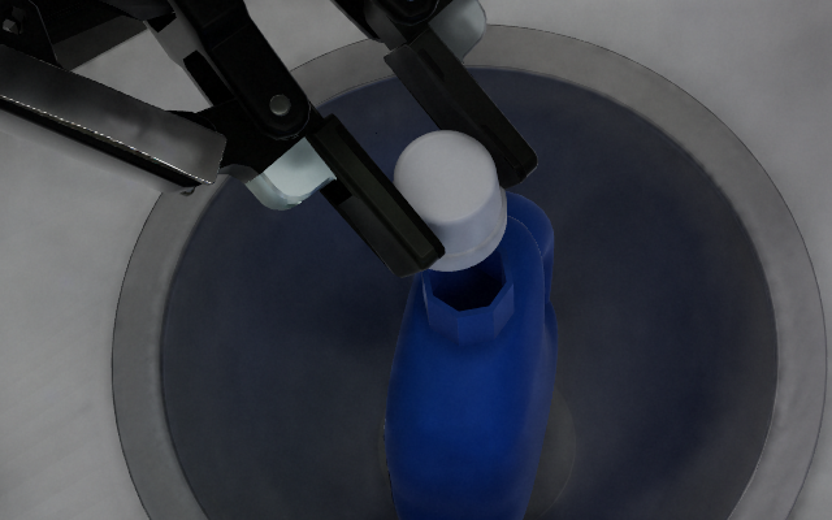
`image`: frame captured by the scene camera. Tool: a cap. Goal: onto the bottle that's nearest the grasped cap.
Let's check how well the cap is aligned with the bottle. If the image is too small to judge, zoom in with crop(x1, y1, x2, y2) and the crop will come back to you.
crop(300, 60, 590, 350)
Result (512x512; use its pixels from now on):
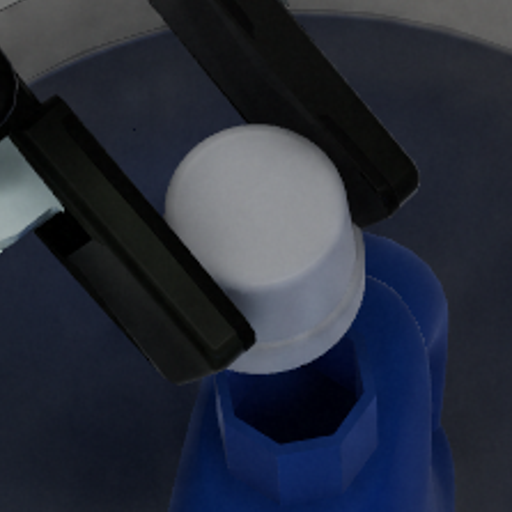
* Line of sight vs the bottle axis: 21 degrees
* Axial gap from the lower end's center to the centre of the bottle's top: 6.8 mm
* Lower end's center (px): [260, 277]
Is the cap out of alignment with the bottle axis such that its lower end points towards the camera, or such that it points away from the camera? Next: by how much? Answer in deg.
0 degrees
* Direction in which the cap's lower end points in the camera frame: [0.03, 0.36, 0.93]
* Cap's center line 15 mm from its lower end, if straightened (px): [257, 229]
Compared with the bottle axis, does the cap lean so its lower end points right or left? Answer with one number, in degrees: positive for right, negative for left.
0
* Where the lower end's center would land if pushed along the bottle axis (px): [262, 298]
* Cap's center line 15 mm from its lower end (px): [257, 230]
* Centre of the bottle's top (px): [294, 378]
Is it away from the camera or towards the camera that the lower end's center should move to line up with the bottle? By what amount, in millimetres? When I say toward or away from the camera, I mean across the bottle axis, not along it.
10.7 mm towards
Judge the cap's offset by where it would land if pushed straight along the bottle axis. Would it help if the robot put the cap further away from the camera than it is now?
No
